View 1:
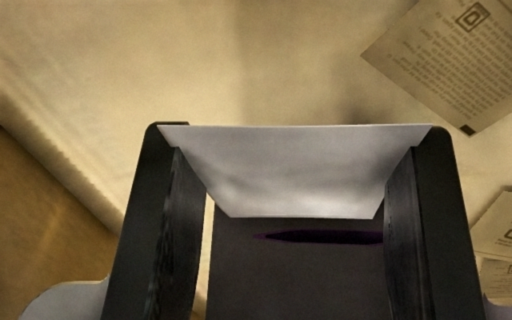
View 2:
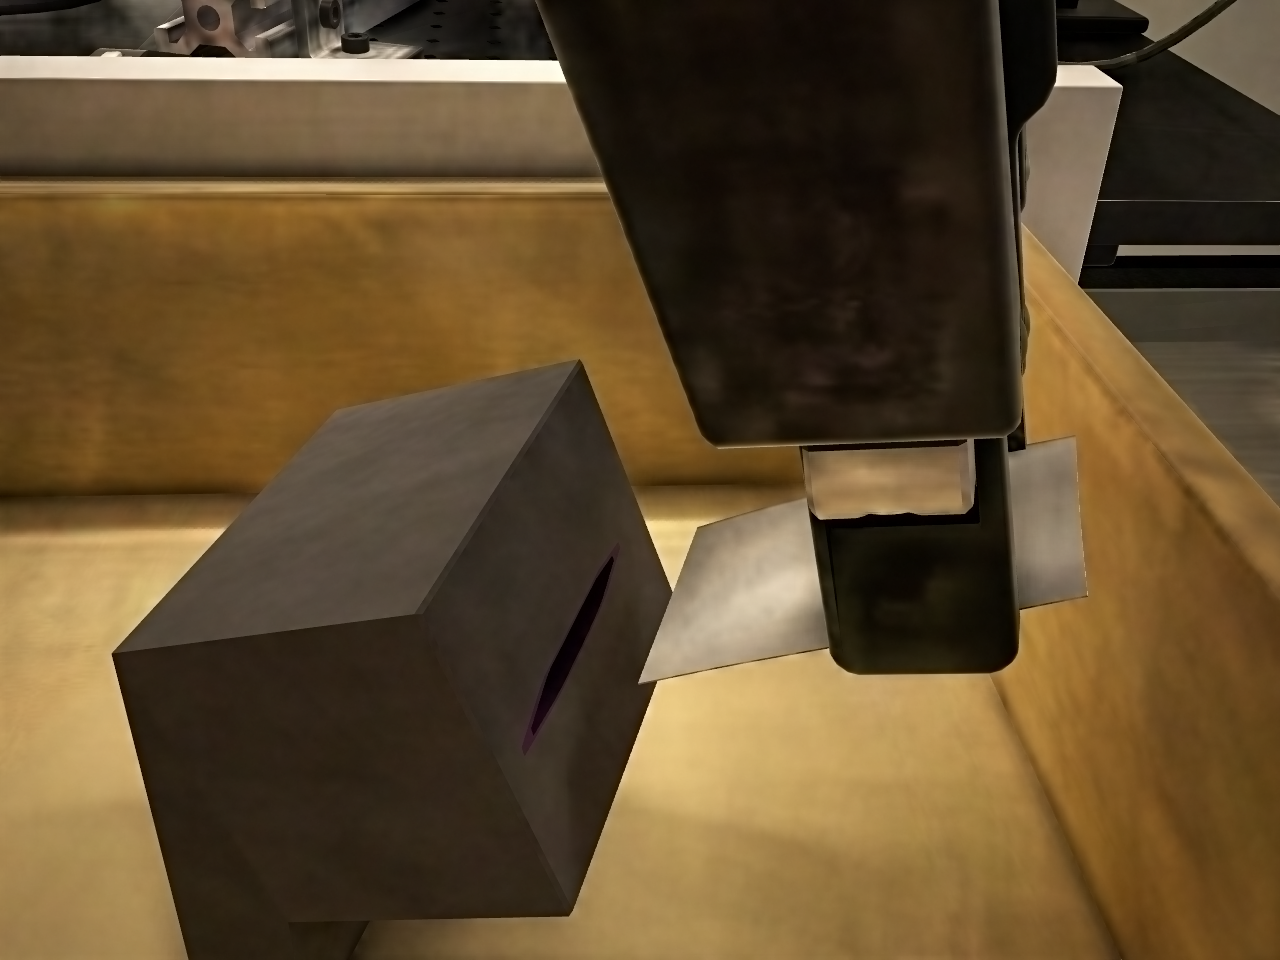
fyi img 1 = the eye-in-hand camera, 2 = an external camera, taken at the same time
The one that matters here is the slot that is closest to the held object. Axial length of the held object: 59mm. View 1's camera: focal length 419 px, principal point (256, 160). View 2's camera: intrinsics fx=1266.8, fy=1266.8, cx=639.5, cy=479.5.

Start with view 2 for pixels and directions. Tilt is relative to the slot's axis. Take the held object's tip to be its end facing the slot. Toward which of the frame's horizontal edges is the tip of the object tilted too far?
Toward the bottom edge
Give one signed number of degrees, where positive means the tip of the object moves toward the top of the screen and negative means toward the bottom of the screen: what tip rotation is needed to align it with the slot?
6
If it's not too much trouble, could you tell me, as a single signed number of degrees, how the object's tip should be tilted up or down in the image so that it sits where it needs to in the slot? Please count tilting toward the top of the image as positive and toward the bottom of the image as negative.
+6°
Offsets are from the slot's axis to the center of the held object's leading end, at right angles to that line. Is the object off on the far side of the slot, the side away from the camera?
Yes
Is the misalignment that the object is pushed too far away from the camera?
Yes
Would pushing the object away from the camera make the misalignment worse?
Yes
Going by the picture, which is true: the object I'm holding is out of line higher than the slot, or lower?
higher
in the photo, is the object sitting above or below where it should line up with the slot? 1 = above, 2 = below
1
